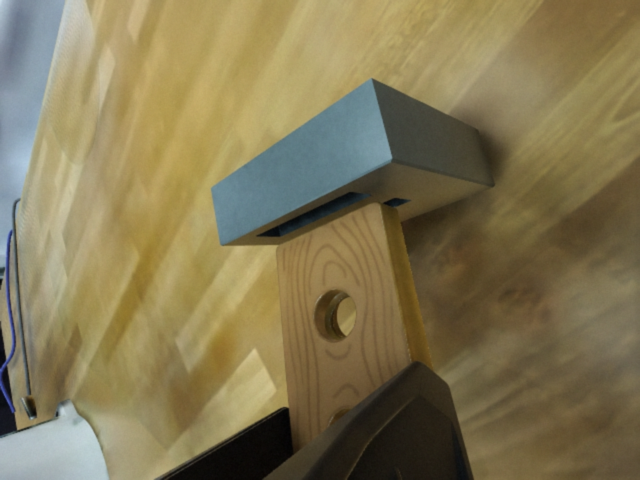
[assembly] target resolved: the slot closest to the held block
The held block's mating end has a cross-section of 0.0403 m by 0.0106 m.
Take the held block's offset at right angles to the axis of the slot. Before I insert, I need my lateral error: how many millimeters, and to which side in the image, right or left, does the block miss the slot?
6 mm, right

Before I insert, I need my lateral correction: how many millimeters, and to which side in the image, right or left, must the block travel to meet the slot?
6 mm, left

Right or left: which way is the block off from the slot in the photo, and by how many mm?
Right, 6 mm

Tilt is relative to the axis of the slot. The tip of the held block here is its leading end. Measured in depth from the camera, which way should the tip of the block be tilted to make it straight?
Toward the camera

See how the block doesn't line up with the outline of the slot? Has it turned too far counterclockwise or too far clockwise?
clockwise

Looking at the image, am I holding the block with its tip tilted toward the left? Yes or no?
No

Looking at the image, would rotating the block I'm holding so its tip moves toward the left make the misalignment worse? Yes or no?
No

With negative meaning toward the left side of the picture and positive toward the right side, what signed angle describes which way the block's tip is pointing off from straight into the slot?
+3.8°
